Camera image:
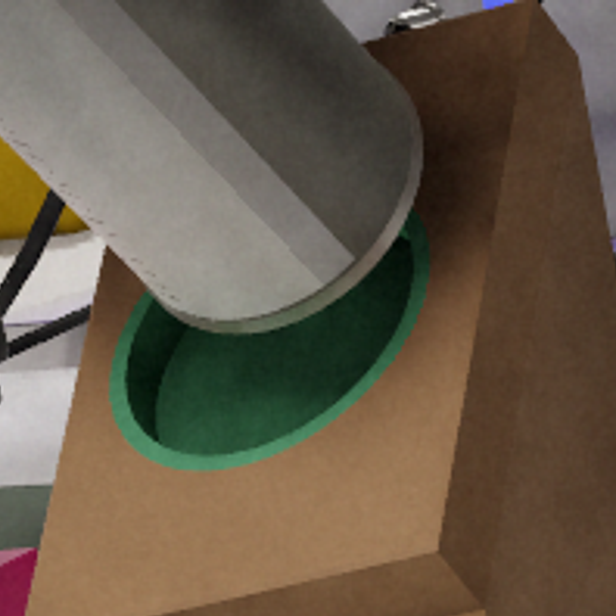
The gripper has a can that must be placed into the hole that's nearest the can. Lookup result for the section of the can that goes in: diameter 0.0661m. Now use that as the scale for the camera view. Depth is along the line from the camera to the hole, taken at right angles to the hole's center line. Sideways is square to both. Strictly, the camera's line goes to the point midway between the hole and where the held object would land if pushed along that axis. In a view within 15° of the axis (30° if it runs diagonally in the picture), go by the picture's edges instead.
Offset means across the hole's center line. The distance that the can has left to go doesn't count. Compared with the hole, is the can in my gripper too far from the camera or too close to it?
It's too far from the camera.

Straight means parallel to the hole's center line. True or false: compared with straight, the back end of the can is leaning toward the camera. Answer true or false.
true

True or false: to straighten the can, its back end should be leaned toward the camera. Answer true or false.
false
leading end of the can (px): [277, 190]
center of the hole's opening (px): [268, 322]
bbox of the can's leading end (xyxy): [134, 50, 423, 334]
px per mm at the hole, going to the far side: 3.1
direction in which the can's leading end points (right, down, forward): [0.47, 0.43, 0.77]
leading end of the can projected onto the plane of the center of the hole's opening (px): [317, 241]
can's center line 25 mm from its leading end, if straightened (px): [215, 113]
